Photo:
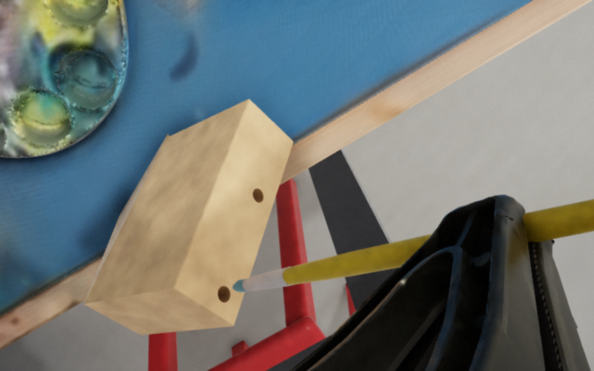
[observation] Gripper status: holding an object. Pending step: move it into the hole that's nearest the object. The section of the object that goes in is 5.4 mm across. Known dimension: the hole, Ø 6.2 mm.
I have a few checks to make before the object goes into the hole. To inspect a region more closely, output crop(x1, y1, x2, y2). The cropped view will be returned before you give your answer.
crop(180, 220, 330, 370)
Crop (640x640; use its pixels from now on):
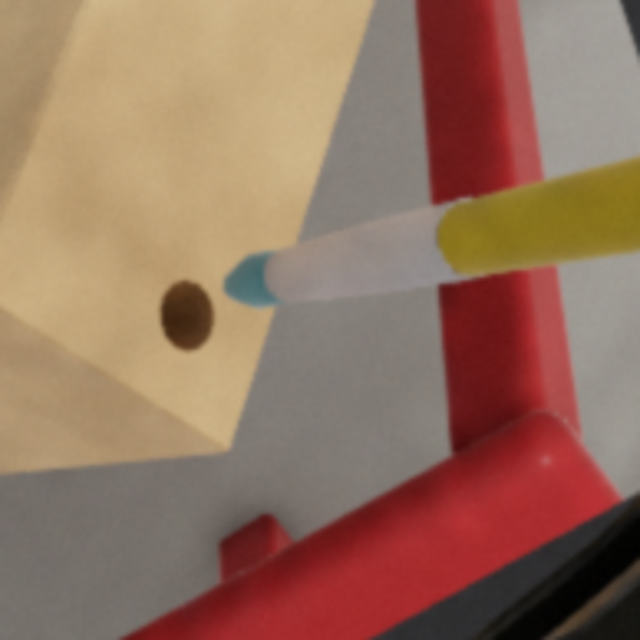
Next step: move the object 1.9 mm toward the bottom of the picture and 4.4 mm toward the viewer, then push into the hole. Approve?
No. That move goes the wrong way. Tilt the object's tail end 20 degrees away from the viewer, pivoting on its leading end. Shift the object 1.9 mm toward the bottom of the picture and 4.4 mm away from the viewer. Then guide it straight in.
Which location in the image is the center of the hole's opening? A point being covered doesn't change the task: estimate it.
x=187, y=315
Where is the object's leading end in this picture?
x=233, y=285
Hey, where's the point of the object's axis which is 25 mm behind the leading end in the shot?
x=356, y=261
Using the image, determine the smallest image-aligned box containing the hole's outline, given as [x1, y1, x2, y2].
[160, 280, 213, 351]
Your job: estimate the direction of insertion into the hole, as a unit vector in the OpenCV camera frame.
[-0.74, 0.22, 0.63]
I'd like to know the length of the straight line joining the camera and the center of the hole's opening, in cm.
21.4 cm
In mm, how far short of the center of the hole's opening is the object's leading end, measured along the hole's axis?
11.3 mm
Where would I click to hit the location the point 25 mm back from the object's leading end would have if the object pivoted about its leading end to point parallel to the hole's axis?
x=450, y=250
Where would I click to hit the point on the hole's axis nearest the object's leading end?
x=274, y=302
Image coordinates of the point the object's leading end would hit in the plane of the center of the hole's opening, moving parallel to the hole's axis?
x=146, y=300
